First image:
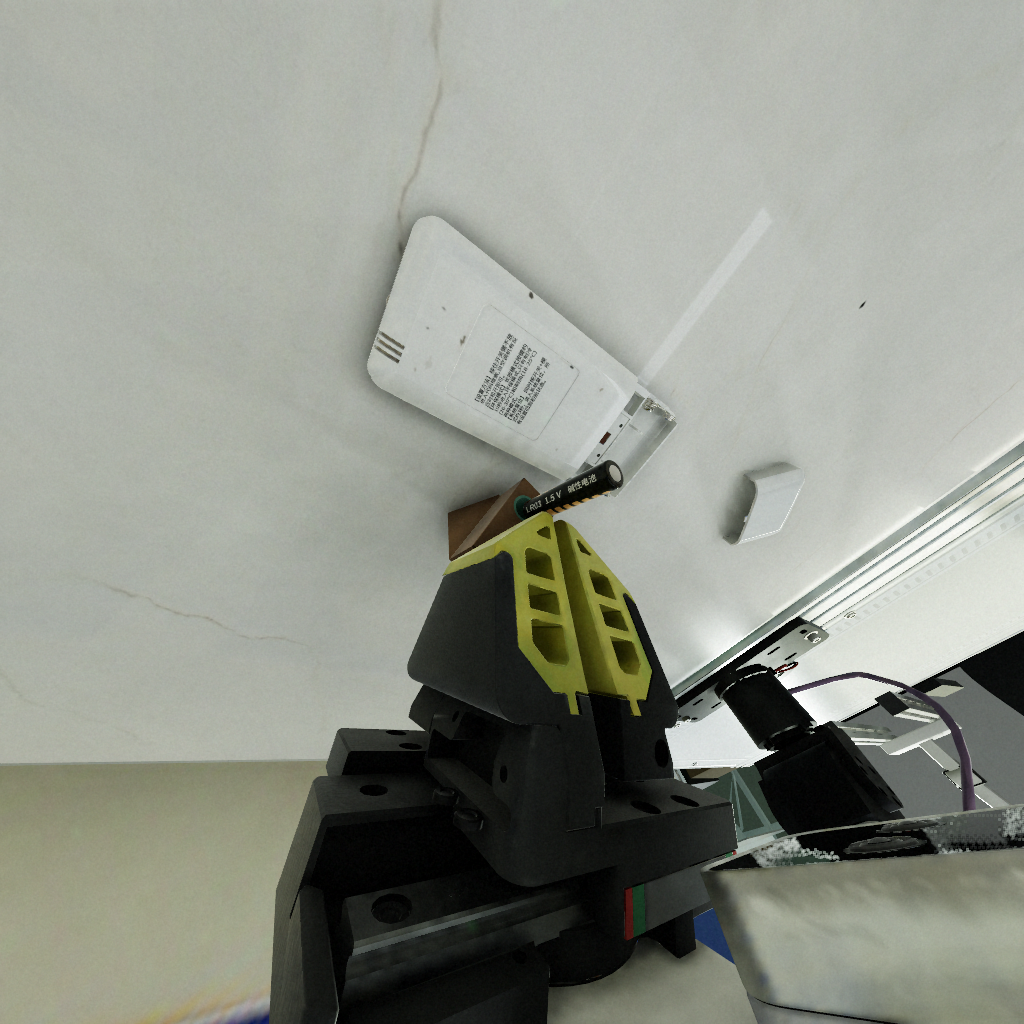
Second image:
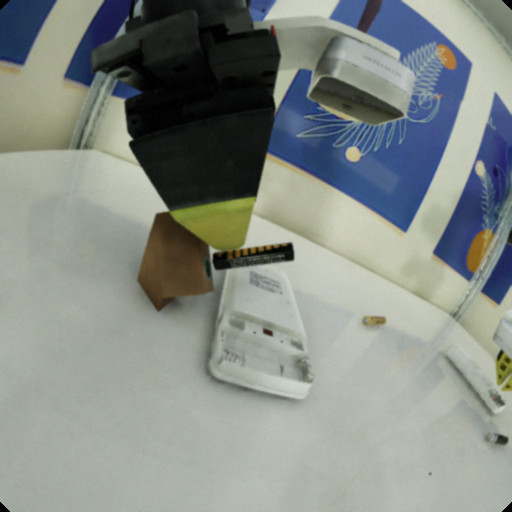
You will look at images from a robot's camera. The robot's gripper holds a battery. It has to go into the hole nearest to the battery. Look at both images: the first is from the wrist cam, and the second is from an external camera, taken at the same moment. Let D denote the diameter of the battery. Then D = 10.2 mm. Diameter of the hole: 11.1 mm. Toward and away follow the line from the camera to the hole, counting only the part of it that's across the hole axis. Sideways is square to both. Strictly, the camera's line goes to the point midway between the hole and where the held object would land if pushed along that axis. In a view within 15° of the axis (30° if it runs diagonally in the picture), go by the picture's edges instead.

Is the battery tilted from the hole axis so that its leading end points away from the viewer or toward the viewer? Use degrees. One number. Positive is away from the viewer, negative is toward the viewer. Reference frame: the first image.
-1
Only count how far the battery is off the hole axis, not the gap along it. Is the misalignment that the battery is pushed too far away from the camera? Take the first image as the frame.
No
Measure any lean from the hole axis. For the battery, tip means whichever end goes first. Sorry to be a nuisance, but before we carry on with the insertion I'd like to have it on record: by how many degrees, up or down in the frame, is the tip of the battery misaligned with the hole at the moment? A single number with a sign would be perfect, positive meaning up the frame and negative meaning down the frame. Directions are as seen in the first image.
+4°
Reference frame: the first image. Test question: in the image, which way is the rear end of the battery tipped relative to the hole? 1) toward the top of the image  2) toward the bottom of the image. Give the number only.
2
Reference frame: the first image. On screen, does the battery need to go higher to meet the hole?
Yes
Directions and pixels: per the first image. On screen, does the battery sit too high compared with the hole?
No
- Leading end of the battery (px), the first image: [529, 512]
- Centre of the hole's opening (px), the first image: [526, 508]
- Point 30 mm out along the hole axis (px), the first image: [571, 480]
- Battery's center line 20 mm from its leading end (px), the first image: [562, 497]
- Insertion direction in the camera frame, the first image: [-0.54, 0.34, 0.77]
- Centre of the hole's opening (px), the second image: [207, 268]
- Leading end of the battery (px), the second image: [212, 261]
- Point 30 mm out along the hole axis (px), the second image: [260, 262]
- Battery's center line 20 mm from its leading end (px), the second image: [248, 257]
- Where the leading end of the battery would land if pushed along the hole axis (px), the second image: [206, 262]
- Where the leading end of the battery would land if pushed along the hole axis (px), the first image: [525, 515]
